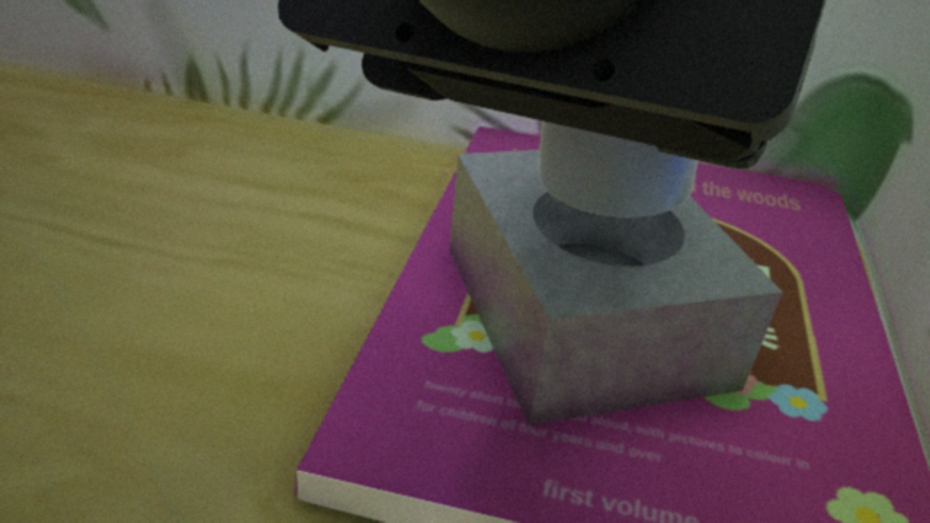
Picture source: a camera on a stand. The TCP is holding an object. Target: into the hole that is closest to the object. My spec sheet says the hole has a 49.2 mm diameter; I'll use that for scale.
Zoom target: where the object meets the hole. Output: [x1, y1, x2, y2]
[500, 50, 790, 340]
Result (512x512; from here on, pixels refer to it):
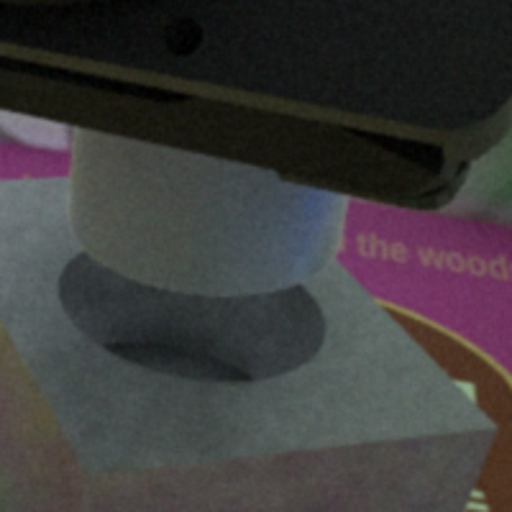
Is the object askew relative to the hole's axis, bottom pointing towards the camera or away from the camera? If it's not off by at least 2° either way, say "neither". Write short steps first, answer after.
Bottom at x=201, y=228
10 mm back along its center line: x=207, y=178
If it were straight, that would be at x=212, y=178
The difference has a component of 0.6 px towards the camera
At about 2.49 px/mm, that's 0.6 / 2.49 = 0.2 mm
Its upper end leans asin(0.2 / 10) = 1° that way, so its bottom points away from the camera
Answer: neither
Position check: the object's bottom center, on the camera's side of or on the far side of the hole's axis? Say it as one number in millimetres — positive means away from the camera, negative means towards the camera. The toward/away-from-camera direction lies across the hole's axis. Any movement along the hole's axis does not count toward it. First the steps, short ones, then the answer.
Bottom at x=201, y=228, hole at x=191, y=303
Gap along the axis ≈ 13.9 mm
Pushed straight in, it lands at x=186, y=293
Its miss has a component of 8.2 px away from the camera
Scale that way ≈ 2.75 px/mm
Offset = 8.2 / 2.75 = 3.0 mm
Answer: 3.0
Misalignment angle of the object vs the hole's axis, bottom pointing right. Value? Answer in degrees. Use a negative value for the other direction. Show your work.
Bottom at x=201, y=228
10 mm back along its center line: x=207, y=178
If it were straight, that would be at x=212, y=178
The difference has a component of 4.2 px left
At about 5.76 px/mm, that's 4.2 / 5.76 = 0.7 mm
Its upper end leans asin(0.7 / 10) = 4° that way, so its bottom points right
Answer: 4
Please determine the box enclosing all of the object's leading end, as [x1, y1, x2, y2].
[66, 166, 339, 300]
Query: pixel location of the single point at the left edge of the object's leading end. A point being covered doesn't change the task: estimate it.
x=68, y=210
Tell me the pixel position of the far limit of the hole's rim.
x=204, y=241
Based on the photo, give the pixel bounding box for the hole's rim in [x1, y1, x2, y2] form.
[58, 236, 325, 381]
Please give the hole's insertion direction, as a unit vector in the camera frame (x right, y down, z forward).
[-0.09, 0.81, 0.58]
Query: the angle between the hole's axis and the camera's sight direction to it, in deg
59°
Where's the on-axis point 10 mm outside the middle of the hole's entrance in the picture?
x=201, y=256
